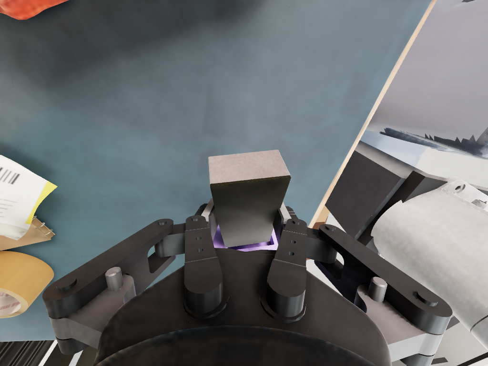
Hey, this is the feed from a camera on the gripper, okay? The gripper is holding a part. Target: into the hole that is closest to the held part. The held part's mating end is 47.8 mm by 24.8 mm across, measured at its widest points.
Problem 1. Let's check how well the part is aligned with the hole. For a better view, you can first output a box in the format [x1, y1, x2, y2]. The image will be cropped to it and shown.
[190, 140, 320, 270]
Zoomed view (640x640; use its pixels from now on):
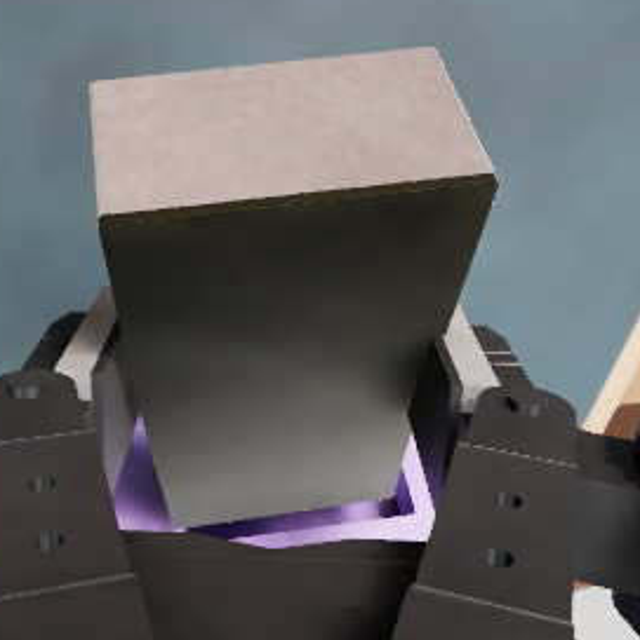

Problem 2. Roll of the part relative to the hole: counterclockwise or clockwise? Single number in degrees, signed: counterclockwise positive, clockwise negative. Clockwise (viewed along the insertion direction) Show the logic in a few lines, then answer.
Across its leading end, its midline runs from (169, 473) to (380, 444)
Matched to the hole, that would run from (169, 472) to (380, 445)
So it's rolled about 1° counterclockwise
Answer: 1

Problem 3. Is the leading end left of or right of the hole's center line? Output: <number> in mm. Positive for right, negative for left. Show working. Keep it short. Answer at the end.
Leading end at (275, 458), hole at (291, 468)
Gap along the axis ≈ 1.4 mm
Pushed straight in, it lands at (275, 461)
Its miss has a component of 15.5 px left
Scale that way ≈ 4.48 px/mm
Offset = 15.5 / 4.48 = 3.5 mm
Answer: -3.5

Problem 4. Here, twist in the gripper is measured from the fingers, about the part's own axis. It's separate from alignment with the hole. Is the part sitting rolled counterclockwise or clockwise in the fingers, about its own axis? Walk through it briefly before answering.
Across its leading end, its midline runs from (169, 473) to (380, 444)
Square in the fingers, that would run from (169, 455) to (382, 462)
So it's rolled about 10° counterclockwise
Answer: counterclockwise

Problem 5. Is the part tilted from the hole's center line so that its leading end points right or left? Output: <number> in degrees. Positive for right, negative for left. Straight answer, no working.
-1

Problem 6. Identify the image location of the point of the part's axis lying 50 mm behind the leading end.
(279, 353)

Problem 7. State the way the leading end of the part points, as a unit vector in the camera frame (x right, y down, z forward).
[0.00, 0.60, 0.80]

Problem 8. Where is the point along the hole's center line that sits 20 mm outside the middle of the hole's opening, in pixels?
(292, 433)

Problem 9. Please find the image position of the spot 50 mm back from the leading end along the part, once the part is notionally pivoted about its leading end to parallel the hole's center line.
(274, 353)

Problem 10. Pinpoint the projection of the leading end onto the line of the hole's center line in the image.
(291, 466)

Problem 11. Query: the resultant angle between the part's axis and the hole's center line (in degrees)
1°
